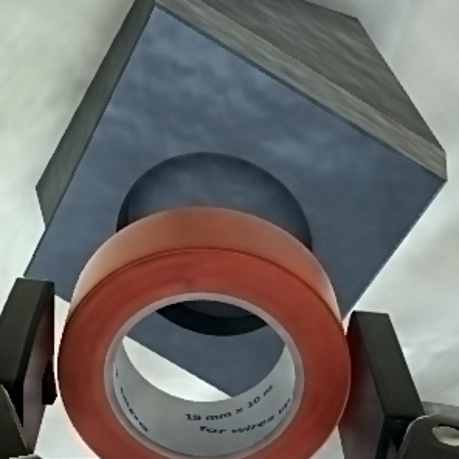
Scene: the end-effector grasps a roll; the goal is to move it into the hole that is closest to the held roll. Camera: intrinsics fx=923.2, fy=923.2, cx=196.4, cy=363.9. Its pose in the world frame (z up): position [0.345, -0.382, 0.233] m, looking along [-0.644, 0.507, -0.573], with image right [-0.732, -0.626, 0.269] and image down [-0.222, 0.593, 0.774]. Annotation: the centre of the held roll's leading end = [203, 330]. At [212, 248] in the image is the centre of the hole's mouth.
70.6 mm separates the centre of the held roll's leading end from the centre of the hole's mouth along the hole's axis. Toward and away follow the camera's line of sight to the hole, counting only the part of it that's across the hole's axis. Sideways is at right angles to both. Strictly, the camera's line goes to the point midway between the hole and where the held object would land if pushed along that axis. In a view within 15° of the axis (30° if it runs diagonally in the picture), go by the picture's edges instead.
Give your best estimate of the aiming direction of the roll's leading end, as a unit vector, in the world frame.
[-0.46, 0.14, -0.88]
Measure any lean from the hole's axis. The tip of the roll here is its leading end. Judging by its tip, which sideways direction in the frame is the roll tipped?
Left
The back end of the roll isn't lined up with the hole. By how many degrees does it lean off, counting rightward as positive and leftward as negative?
+10°
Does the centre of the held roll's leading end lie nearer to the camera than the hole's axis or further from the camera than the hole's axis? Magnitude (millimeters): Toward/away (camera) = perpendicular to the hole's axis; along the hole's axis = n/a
17.3 mm nearer
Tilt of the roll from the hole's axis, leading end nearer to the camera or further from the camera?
further
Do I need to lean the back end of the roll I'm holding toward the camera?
No.
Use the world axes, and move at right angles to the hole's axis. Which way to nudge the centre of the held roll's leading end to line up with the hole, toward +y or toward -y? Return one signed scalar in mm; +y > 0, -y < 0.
18.3
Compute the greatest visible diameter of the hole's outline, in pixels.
200
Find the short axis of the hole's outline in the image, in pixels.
177
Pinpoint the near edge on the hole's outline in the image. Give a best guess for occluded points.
[252, 160]
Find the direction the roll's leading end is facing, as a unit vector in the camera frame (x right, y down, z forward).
[0.01, -0.50, 0.87]
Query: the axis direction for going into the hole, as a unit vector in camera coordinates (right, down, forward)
[0.21, -0.50, 0.84]
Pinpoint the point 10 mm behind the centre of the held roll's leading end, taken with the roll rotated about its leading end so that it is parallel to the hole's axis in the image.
[193, 355]
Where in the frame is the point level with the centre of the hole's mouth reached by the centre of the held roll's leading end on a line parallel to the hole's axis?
[258, 203]
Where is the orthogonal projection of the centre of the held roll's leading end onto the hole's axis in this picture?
[145, 382]
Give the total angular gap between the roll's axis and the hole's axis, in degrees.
11
